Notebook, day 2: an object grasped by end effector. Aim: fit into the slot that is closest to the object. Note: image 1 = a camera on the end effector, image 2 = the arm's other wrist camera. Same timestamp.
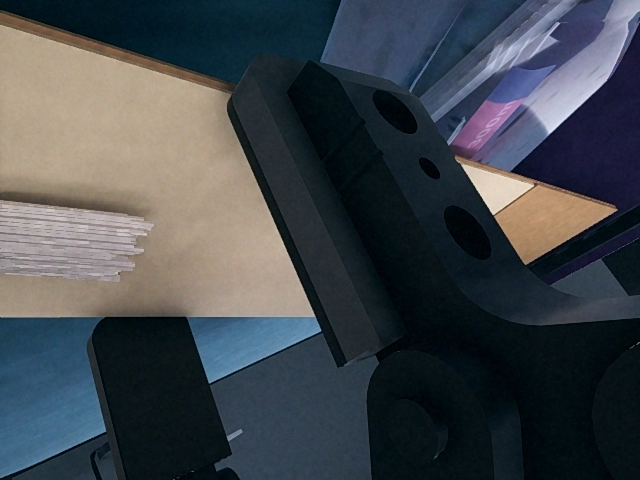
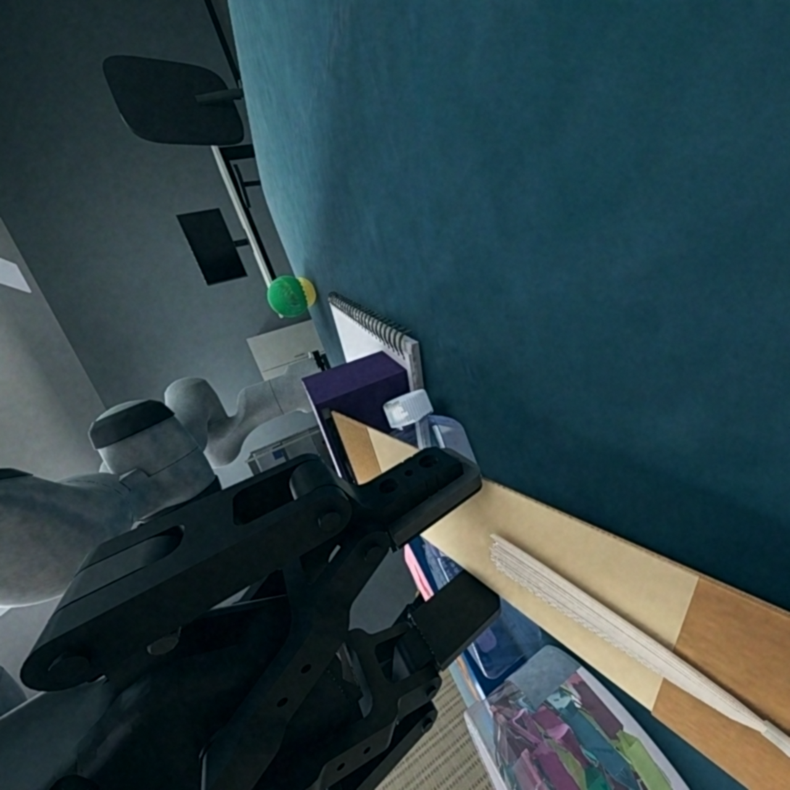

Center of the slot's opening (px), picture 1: (553, 262)
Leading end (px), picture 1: (514, 269)
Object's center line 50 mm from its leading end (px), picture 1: (408, 257)
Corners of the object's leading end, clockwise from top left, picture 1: (436, 313), (616, 206), (619, 210), (437, 317)
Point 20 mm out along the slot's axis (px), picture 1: (540, 267)
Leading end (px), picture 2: (347, 453)
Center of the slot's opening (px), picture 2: (341, 455)
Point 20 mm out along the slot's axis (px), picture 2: (350, 472)
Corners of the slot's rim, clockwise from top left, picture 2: (325, 419), (331, 416), (355, 485), (350, 487)
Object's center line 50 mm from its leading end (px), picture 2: (391, 481)
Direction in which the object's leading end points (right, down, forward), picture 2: [-0.64, -0.18, 0.75]
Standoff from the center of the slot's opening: 10.3 mm
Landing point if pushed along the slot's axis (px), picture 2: (343, 444)
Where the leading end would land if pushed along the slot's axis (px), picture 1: (521, 266)

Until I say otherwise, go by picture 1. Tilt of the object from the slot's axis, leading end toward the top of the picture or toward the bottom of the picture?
Down

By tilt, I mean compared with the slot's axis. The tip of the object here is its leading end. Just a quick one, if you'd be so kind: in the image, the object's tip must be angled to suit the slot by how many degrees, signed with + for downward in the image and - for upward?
-8°

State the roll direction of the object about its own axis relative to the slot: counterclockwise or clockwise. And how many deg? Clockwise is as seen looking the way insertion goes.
Clockwise, 1°

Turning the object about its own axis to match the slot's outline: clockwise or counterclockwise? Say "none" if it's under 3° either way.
none

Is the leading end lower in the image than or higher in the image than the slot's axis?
Lower

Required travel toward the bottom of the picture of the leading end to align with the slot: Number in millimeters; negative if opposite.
-2.2

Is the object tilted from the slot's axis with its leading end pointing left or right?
Right

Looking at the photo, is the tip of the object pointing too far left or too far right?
It's pointing too far right.

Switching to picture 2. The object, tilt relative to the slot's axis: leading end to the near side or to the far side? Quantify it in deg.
Far side, 8°

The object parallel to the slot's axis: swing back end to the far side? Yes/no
Yes
